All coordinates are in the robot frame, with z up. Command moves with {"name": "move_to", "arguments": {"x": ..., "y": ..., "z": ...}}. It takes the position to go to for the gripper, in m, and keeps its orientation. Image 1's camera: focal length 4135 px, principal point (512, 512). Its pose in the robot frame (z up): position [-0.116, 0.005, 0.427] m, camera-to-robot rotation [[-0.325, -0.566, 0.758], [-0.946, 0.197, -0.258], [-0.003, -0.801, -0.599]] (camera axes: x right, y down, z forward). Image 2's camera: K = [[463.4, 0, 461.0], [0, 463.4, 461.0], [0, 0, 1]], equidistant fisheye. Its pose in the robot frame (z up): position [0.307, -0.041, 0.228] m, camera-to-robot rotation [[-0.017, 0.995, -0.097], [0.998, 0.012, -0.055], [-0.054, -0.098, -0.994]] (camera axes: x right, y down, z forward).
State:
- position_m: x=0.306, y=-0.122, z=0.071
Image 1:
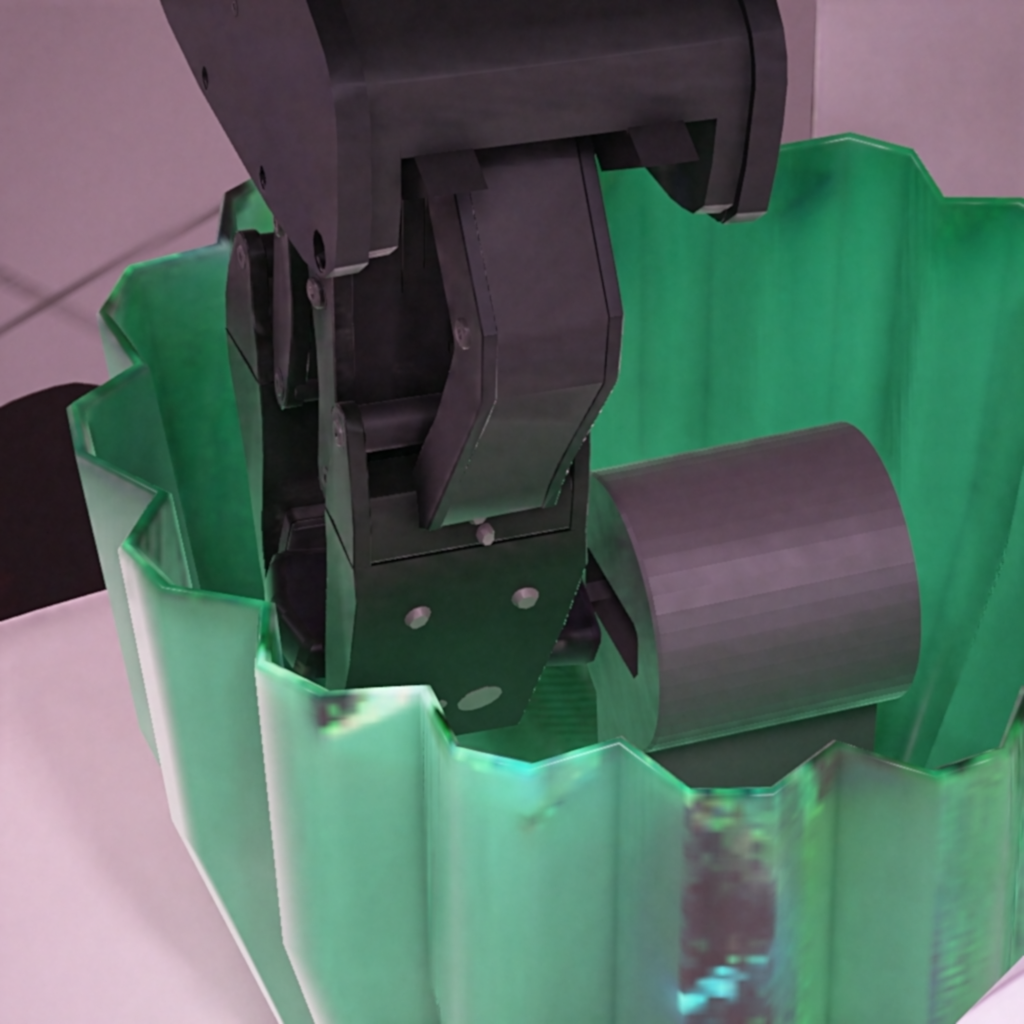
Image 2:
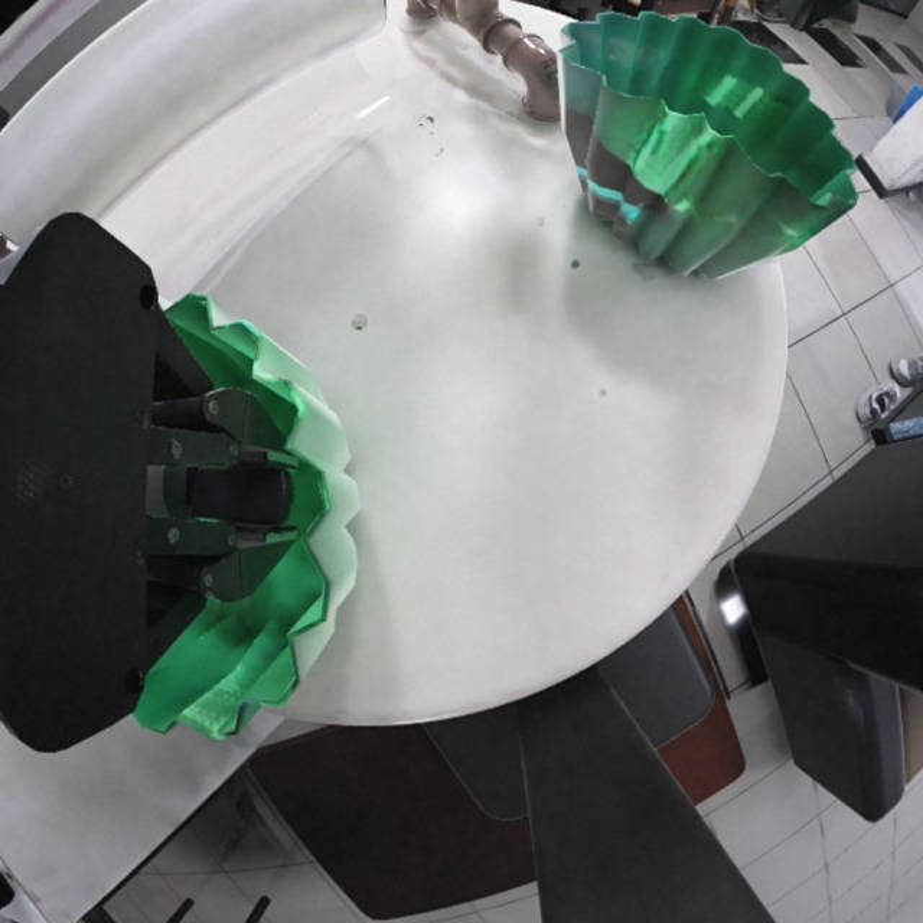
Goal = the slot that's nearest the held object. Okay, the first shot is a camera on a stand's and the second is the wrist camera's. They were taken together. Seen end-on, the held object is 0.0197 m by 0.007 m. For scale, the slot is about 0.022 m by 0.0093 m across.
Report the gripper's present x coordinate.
0.306 m
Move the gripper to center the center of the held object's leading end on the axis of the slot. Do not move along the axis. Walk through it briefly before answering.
Now at x=0.306, y=-0.122, z=0.071
Move by x=-0.004, y=0.000, z=0.001
x: 0.306 - 0.004 = 0.302
y: -0.122 + 0.000 = -0.122
z: 0.071 + 0.001 = 0.072
Answer: {"name": "move_to", "arguments": {"x": 0.302, "y": -0.122, "z": 0.072}}
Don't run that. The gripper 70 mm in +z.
{"name": "move_to", "arguments": {"x": 0.306, "y": -0.122, "z": 0.141}}
